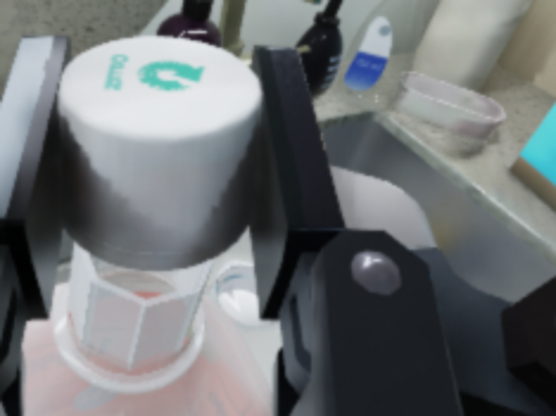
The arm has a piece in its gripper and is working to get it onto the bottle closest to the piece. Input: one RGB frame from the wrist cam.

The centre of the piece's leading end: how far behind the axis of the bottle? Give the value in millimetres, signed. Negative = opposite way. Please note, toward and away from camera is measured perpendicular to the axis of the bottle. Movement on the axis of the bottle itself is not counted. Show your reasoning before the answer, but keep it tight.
Lower end at (157, 197), bottle at (148, 245)
Gap along the axis ≈ 15.8 mm
Pushed straight on, it lands at (143, 258)
Its miss has a component of 13.8 px toward the viewer
Scale that way ≈ 4.1 px/mm
Offset = 13.8 / 4.1 = 3.4 mm
So: -3.4
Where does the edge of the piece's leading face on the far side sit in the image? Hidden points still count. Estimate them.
(170, 140)
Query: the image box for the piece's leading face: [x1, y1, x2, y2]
[58, 140, 252, 272]
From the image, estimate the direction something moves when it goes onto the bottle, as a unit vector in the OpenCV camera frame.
[-0.21, 0.81, 0.55]
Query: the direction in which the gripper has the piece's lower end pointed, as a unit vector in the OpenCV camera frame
[-0.08, 0.83, 0.56]
